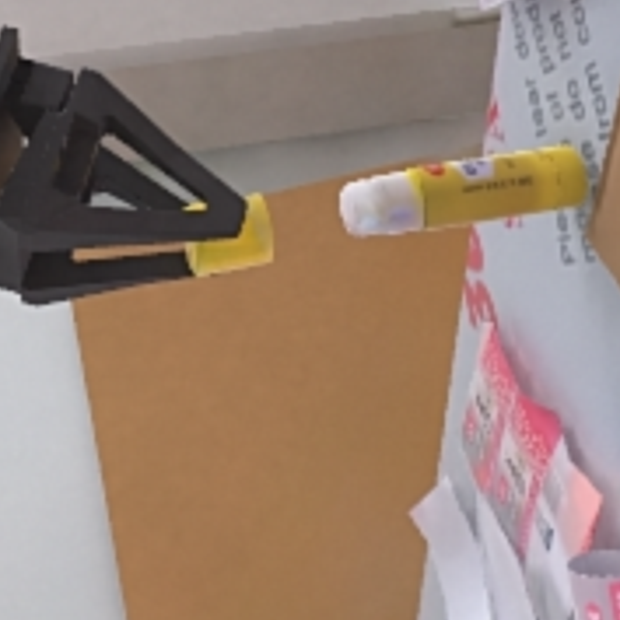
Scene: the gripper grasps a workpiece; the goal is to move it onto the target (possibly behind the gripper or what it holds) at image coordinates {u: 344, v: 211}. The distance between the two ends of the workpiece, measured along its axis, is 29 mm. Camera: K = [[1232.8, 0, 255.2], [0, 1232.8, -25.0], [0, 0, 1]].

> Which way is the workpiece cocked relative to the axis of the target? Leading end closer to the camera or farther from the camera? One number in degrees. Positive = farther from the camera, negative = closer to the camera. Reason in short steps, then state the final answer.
If it were straight, the workpiece would be seen about 78° from end-on
It's seen about 78° from end-on
Its back end leans 78 - 78 = 0°
Answer: 0
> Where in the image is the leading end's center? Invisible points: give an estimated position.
(264, 228)
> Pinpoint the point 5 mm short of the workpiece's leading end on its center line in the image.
(251, 230)
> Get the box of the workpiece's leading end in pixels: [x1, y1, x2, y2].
[255, 193, 273, 262]
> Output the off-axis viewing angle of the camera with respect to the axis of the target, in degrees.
74°
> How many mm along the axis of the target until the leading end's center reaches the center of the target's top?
32.2 mm
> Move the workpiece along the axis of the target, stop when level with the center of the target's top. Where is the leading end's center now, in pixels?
(345, 215)
